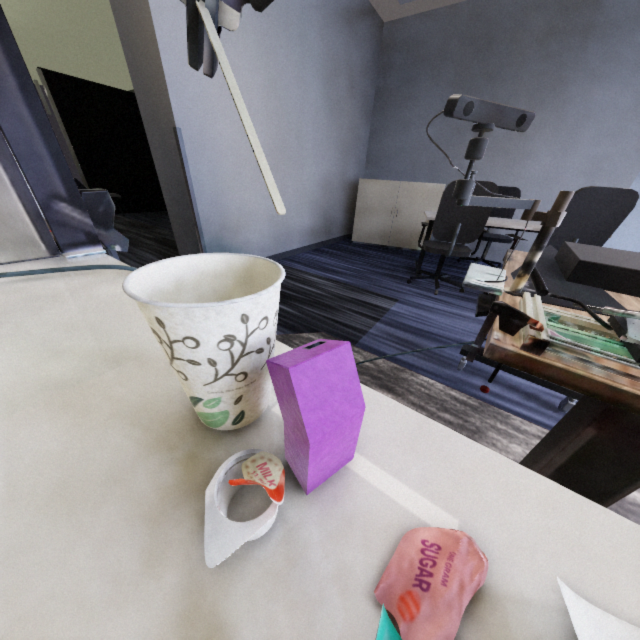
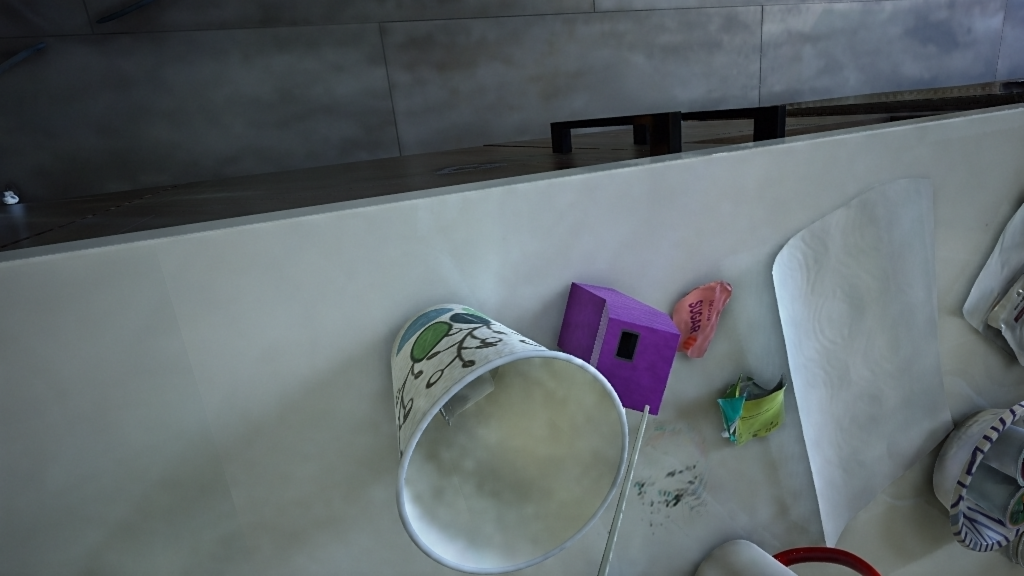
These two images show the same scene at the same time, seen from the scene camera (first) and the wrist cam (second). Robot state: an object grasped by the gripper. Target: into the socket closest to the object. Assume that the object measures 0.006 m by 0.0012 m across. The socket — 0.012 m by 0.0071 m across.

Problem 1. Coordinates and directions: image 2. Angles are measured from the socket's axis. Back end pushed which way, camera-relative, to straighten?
Away from the camera.
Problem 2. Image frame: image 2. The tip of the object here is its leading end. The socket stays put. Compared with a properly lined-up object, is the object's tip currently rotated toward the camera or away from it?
The tip is rotated 5° away from the camera.
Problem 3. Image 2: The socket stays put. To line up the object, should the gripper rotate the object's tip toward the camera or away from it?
Rotate the tip 5° toward the camera.
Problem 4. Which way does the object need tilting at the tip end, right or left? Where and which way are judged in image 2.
Left
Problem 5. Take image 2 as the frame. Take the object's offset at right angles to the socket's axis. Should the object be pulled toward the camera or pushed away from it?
pushed
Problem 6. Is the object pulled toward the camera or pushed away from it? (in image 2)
pulled
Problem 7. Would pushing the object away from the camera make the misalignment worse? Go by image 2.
No
